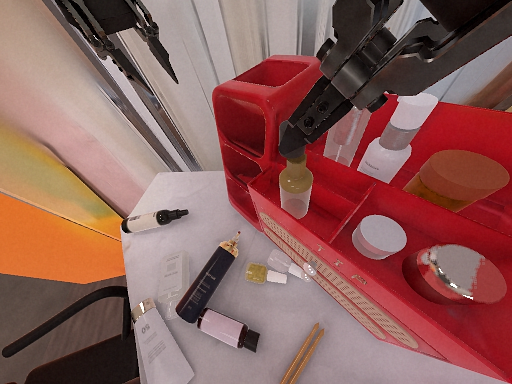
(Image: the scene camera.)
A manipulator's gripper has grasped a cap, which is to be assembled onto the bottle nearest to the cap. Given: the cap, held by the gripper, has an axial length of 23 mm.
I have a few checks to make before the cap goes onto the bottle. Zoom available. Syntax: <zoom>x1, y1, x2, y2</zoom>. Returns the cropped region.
<zoom>240, 100, 340, 200</zoom>
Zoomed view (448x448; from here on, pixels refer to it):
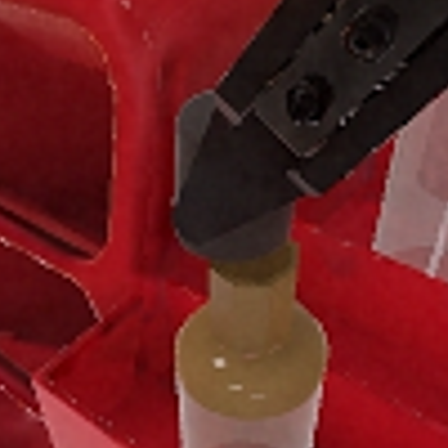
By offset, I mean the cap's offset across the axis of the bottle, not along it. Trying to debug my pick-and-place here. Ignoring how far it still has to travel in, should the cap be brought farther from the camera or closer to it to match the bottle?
Closer
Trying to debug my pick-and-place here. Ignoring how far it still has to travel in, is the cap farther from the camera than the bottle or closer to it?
Farther
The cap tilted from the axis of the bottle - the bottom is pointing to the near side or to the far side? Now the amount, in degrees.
near side, 3°
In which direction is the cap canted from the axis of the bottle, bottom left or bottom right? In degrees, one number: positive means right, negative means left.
-4
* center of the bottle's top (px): (254, 256)
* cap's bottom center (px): (231, 228)
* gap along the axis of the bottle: 4.5 mm
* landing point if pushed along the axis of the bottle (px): (231, 246)
